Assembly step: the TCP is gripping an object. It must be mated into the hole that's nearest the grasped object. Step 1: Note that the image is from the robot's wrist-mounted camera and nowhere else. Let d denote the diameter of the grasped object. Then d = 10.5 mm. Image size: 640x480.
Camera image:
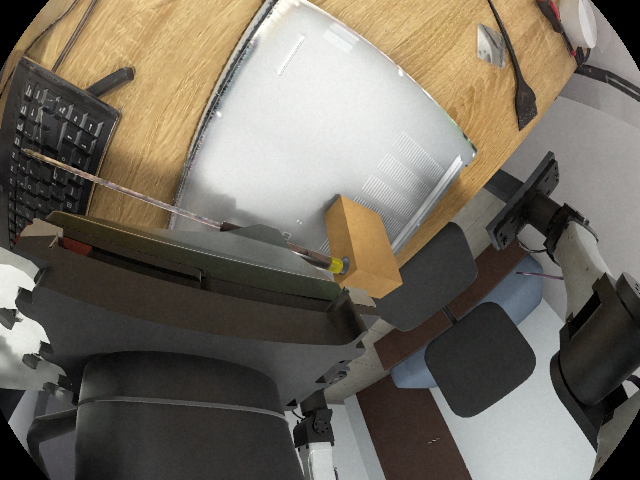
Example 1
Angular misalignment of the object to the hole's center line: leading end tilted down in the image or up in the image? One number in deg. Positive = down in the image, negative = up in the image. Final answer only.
1
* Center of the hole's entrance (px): [343, 265]
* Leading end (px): [339, 267]
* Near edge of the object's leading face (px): [343, 268]
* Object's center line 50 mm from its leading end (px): [276, 245]
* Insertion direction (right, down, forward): [0.84, 0.30, 0.46]
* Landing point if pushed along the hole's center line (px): [345, 268]
